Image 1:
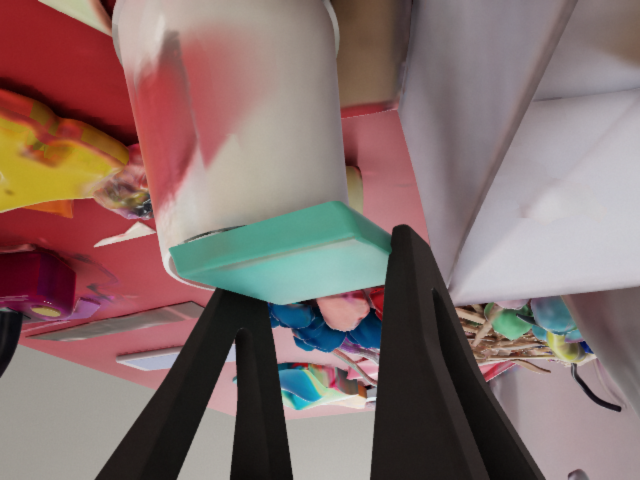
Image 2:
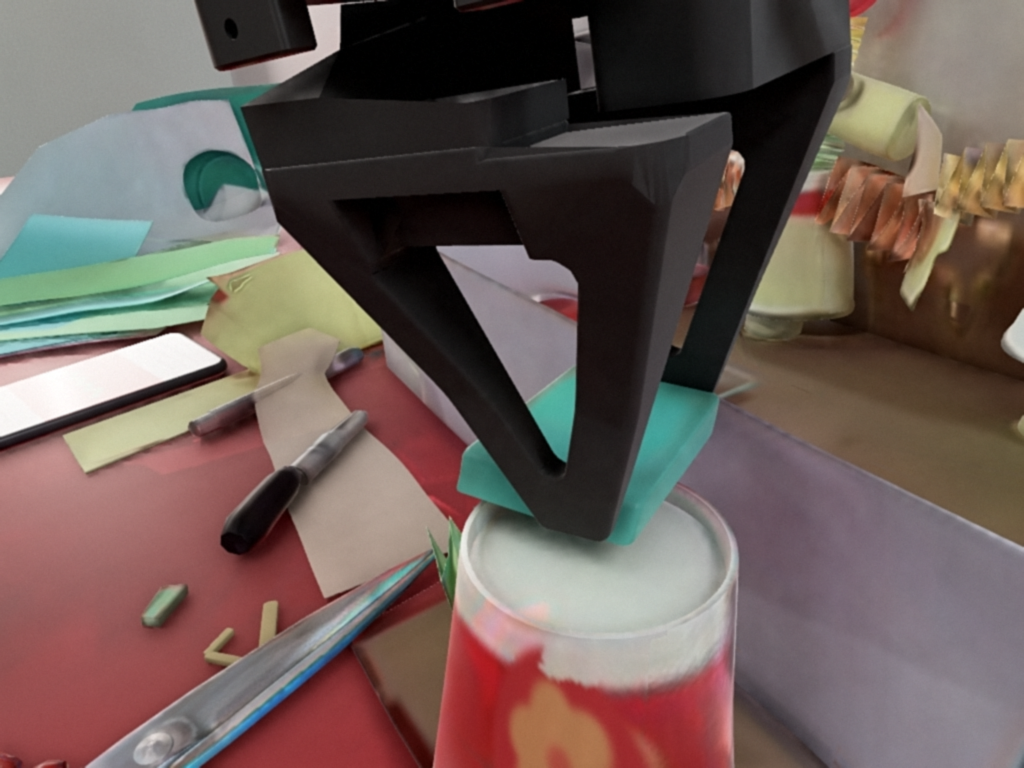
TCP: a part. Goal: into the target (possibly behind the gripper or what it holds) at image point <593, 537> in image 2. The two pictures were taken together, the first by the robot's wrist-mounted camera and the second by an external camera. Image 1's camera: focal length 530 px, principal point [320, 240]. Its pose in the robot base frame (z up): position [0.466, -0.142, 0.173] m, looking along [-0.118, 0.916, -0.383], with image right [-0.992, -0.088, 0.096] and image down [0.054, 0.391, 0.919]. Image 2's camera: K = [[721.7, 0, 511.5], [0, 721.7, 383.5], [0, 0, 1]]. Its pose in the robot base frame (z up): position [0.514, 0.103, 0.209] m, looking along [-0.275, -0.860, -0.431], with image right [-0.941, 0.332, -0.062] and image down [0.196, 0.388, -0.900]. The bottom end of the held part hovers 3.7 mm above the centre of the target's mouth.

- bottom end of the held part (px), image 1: [294, 246]
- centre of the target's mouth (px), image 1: [259, 263]
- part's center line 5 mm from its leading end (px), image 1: [295, 265]
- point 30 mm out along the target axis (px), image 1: [265, 371]
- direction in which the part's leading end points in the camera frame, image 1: [-0.06, -0.93, 0.37]
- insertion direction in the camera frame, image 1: [-0.10, -0.92, 0.38]
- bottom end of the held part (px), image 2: [589, 460]
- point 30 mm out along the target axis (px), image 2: [591, 400]
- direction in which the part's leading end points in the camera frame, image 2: [0.09, 0.89, 0.46]
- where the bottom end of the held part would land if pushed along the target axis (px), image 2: [590, 474]
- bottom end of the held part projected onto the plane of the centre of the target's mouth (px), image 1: [293, 233]

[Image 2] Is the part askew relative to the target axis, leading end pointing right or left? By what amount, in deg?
1° right

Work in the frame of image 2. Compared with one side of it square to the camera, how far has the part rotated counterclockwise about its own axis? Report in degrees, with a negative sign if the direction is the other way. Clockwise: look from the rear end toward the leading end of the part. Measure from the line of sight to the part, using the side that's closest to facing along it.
-29

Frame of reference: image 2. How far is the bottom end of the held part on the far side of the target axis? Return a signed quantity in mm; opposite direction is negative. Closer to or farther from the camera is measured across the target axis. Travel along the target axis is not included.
22.2

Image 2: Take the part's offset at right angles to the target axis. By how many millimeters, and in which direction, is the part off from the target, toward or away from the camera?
22.2 mm away from the camera

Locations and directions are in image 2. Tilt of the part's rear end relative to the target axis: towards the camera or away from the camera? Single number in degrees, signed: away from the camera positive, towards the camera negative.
-2

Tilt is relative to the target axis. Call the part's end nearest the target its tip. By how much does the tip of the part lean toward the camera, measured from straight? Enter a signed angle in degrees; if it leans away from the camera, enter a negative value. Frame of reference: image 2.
-2°

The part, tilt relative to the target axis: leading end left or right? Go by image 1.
right

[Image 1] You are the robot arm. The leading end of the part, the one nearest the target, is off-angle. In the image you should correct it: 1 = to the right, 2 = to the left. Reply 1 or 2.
2
